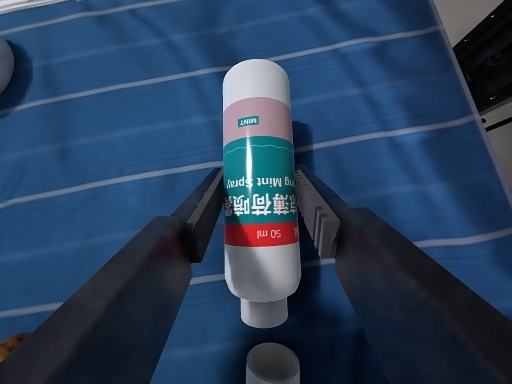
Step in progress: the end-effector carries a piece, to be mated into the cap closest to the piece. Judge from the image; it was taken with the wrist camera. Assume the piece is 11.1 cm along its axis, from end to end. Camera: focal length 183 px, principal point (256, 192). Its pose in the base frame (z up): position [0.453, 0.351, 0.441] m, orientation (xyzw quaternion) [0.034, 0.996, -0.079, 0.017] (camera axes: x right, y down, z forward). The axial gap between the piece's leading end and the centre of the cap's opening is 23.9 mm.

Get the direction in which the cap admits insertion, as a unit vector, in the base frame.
[0.10, 1.00, -0.01]

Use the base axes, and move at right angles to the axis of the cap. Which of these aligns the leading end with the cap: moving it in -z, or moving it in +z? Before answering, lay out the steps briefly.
Move right ≈ 4.3 mm, along [-0.99, 0.10, 0.04]
Move away from the camera ≈ 9.3 mm, along [-0.04, 0.00, -1.00]
z: 4.3 × 0.04 + 9.3 × -1.0 = -9.1 mm
Answer: -z

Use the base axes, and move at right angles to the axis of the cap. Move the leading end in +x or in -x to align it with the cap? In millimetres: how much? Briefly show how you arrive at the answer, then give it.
Move right ≈ 4.3 mm, along [-0.99, 0.10, 0.04]
Move away from the camera ≈ 9.3 mm, along [-0.04, 0.00, -1.00]
x: 4.3 × -0.99 + 9.3 × -0.04 = -4.6 mm
Answer: 4.6 mm -x

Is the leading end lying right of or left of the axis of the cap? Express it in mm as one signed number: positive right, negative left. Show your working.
Leading end at (264, 314), cap at (272, 360)
Gap along the axis ≈ 23.9 mm
Pushed straight in, it lands at (262, 375)
Its miss has a component of 9.6 px left
Scale that way ≈ 2.26 px/mm
Offset = 9.6 / 2.26 = 4.2 mm
Answer: -4.2

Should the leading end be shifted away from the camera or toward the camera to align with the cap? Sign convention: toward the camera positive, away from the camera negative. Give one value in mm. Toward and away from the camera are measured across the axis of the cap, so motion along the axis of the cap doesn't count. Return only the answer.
-9.3

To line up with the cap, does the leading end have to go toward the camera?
no

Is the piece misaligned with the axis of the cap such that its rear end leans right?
no

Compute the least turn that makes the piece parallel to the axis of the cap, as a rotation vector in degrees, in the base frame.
[1, 0, -4]

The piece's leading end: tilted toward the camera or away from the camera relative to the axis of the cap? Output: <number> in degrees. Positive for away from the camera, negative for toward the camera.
+1

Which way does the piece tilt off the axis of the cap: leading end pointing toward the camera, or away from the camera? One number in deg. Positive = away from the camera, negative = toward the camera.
+1
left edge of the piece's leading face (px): (241, 313)
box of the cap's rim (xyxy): [249, 344, 296, 379]
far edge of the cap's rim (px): (272, 344)
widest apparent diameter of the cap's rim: 47 px
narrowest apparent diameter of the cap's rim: 35 px
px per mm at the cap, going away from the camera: 1.6
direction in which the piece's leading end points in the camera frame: [0.03, 0.99, -0.13]
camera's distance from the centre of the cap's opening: 11.7 cm
